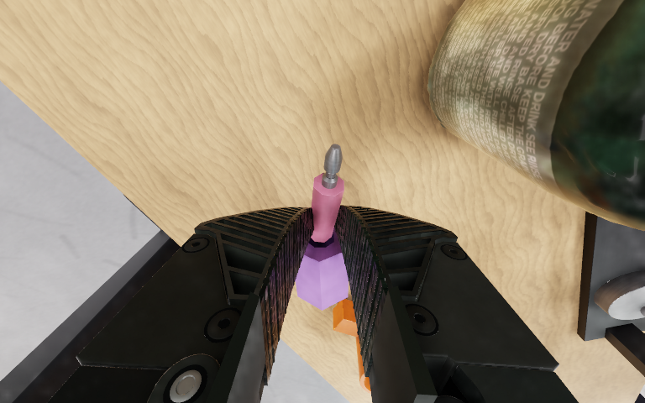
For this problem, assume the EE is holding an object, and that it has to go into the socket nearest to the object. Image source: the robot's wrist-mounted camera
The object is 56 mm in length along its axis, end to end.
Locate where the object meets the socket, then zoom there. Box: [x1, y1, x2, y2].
[250, 130, 400, 280]
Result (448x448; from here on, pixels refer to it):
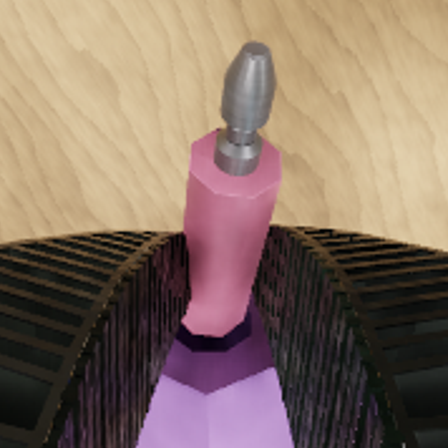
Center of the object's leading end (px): (209, 305)
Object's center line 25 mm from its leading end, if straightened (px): (203, 179)
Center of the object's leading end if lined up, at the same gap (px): (210, 306)

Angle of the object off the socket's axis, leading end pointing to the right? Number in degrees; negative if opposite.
-6.6

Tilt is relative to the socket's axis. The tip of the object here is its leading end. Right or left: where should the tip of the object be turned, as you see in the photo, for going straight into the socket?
right
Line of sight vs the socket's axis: 49.4 degrees

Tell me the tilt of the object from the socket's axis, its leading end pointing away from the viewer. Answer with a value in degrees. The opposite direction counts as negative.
21.8
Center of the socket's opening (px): (211, 324)
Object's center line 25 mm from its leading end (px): (225, 220)
